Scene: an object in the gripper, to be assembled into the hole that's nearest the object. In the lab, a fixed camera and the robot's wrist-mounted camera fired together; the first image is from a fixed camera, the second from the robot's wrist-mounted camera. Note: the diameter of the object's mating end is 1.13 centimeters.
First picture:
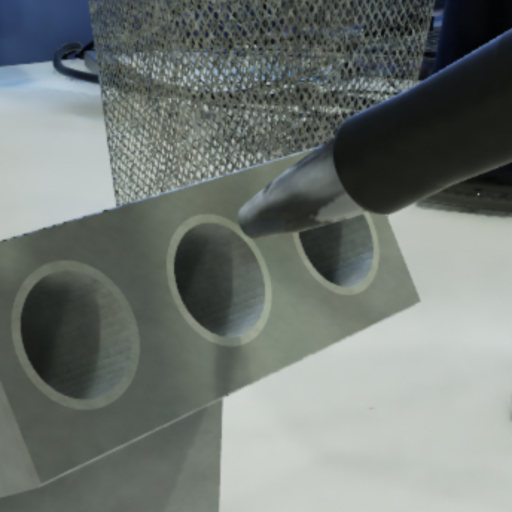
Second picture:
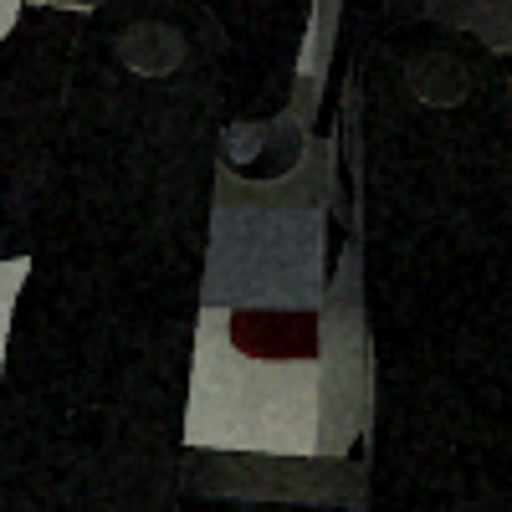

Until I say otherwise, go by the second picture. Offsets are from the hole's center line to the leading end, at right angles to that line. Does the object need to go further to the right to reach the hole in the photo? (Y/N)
Y
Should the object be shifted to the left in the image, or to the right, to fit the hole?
It should be shifted to the right.
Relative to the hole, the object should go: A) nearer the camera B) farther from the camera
B
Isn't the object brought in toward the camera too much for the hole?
Yes
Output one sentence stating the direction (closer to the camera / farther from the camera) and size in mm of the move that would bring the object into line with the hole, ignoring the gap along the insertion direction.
Move it 5.4 mm farther from the camera.
